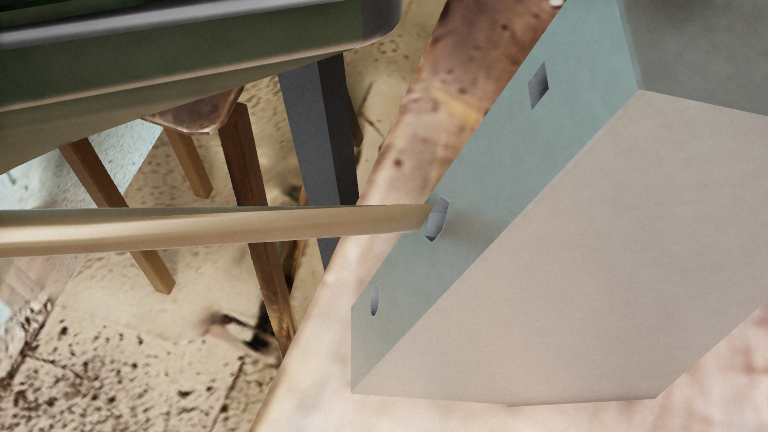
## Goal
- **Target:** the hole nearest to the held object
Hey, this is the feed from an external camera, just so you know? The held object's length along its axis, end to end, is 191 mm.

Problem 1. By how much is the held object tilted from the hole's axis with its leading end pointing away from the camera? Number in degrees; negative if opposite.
+3
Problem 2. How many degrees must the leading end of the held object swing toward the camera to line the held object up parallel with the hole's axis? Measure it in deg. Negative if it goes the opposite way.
+3
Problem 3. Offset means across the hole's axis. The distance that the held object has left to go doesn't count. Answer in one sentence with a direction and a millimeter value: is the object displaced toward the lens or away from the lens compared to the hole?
It is displaced 1.9 mm toward the lens.
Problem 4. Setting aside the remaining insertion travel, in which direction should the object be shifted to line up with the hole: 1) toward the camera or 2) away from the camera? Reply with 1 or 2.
2
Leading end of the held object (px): (425,218)
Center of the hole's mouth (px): (436,219)
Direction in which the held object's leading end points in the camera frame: [0.95, -0.03, 0.31]
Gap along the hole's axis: 3.2 mm
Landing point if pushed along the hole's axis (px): (439,220)
